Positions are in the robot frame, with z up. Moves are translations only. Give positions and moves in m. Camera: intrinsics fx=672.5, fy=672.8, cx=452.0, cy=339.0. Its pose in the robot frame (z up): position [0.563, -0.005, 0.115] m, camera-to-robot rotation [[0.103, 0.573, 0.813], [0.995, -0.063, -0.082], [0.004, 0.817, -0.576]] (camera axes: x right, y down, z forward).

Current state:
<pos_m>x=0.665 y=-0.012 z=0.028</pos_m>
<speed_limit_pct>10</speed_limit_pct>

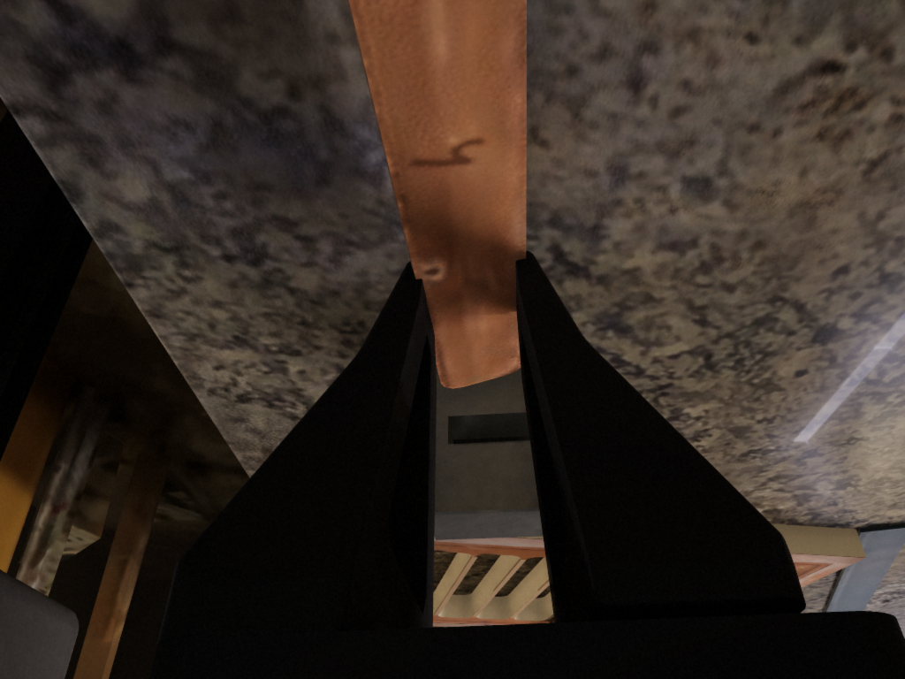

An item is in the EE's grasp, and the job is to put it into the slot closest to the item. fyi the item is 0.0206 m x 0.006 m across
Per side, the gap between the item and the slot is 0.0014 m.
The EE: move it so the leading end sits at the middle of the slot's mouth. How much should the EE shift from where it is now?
x=0.031 y=0.000 z=0.000

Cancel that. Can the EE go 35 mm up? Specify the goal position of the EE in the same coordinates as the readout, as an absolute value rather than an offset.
x=0.665 y=-0.012 z=0.063
